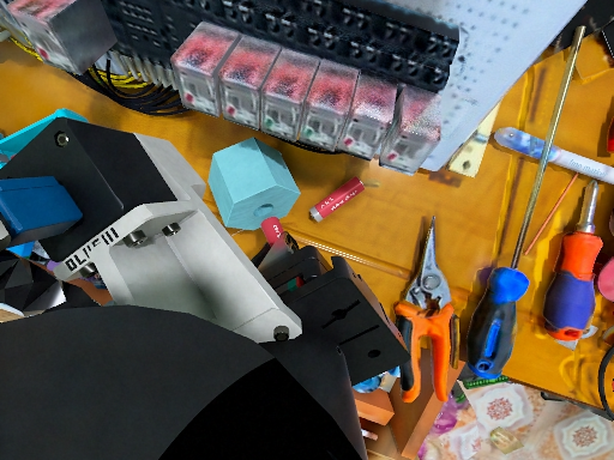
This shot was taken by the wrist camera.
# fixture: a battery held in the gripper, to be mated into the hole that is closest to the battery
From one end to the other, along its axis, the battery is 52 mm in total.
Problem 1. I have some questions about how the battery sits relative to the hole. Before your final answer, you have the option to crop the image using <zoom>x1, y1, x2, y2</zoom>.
<zoom>200, 160, 320, 280</zoom>
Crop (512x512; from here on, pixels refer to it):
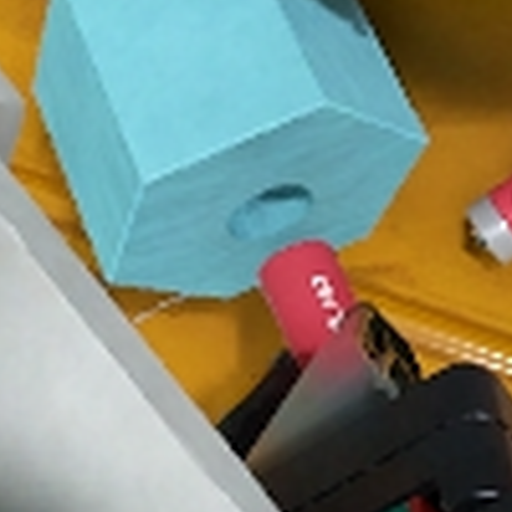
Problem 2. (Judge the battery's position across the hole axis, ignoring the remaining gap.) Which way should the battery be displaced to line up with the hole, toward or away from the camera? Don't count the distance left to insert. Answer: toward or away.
toward
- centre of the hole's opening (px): (270, 212)
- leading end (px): (292, 257)
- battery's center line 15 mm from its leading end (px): (326, 329)
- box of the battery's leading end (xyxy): [255, 235, 329, 279]
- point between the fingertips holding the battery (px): (339, 355)
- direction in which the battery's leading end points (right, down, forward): [-0.43, -0.85, 0.31]
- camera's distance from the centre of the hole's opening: 20.6 cm
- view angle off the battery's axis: 66.9°
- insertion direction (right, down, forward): [-0.42, -0.84, 0.33]
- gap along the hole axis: 0.0053 m
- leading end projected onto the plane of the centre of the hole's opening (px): (281, 233)
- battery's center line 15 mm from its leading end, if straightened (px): (324, 329)
